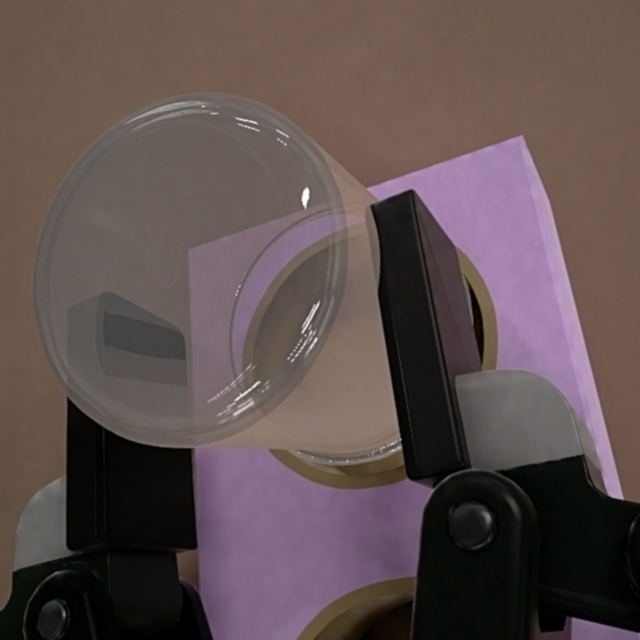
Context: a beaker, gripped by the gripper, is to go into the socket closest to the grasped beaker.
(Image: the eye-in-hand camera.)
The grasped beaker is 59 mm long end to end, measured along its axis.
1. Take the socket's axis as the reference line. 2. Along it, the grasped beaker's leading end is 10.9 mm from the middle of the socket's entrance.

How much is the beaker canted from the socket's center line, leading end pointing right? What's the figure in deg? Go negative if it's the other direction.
-2
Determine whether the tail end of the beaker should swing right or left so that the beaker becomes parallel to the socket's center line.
left
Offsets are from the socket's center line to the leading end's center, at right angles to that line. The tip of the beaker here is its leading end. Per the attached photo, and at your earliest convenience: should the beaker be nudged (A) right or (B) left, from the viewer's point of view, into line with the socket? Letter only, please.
B
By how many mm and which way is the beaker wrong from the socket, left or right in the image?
1.0 mm right
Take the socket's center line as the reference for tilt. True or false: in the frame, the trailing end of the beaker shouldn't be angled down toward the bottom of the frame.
True
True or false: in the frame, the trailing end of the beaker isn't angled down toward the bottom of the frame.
False
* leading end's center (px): (343, 327)
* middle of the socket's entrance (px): (361, 345)
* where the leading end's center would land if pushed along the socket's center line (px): (366, 344)
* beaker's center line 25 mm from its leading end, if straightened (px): (280, 280)
